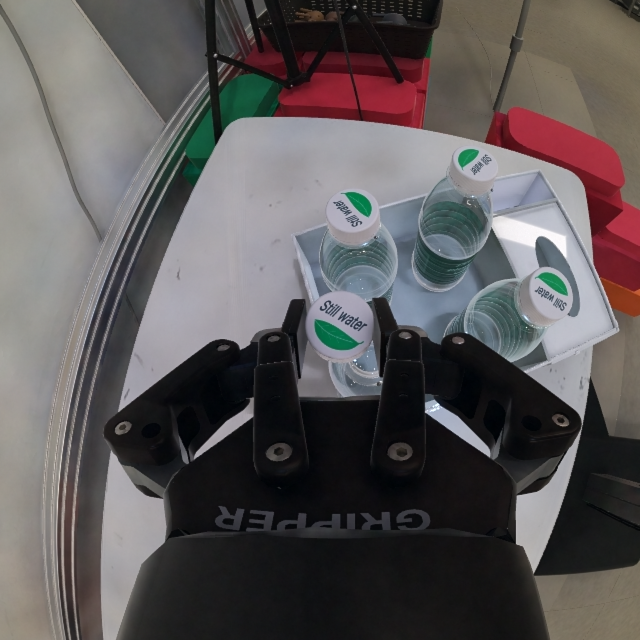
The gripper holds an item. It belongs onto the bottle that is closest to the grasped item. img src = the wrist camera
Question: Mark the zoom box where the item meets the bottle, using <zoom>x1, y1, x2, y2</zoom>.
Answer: <zoom>230, 220, 430, 420</zoom>
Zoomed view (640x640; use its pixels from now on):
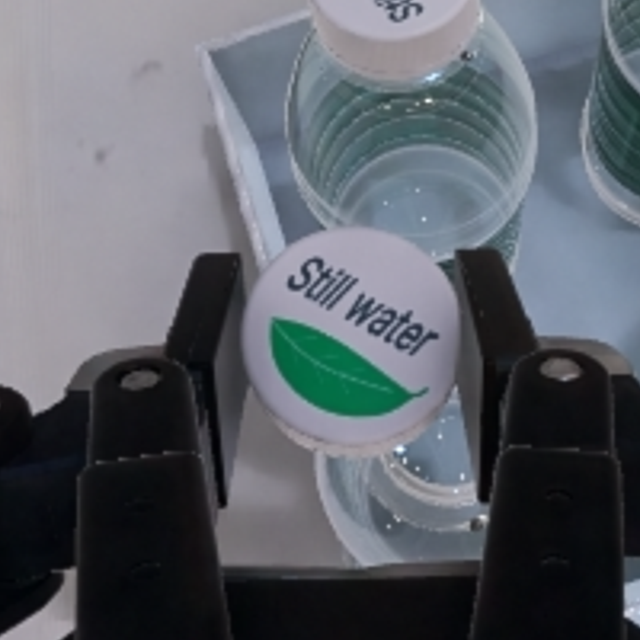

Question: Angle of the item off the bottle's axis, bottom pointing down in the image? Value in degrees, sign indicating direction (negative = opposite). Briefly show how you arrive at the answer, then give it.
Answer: Bottom at [353, 352]
10 mm back along its center line: [352, 339]
If it were straight, that would be at [346, 338]
The difference has a component of 1.5 px down in the image
At about 6.76 px/mm, that's 1.5 / 6.76 = 0.2 mm
Its upper end leans asin(0.2 / 10) = 1° that way, so its bottom points up in the image
=> -1

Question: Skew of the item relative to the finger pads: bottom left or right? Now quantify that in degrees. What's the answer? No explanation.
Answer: 0°

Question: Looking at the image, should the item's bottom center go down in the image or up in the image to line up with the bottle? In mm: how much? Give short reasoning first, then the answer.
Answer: Bottom at [353, 352], bottle at [449, 417]
Gap along the axis ≈ 6.1 mm
Pushed straight on, it lands at [357, 359]
Its miss has a component of 60.3 px up in the image
Scale that way ≈ 6.23 px/mm
Offset = 60.3 / 6.23 = 9.7 mm
=> 9.7 mm down

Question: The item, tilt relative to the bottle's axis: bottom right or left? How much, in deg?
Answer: 5° left
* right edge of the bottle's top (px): [531, 414]
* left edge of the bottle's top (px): [368, 419]
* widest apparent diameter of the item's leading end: 212 px
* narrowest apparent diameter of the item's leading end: 207 px
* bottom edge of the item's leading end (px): [354, 458]
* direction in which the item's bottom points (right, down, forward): [0.07, 0.21, 0.98]
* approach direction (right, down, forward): [0.16, 0.23, 0.96]
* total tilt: 5°
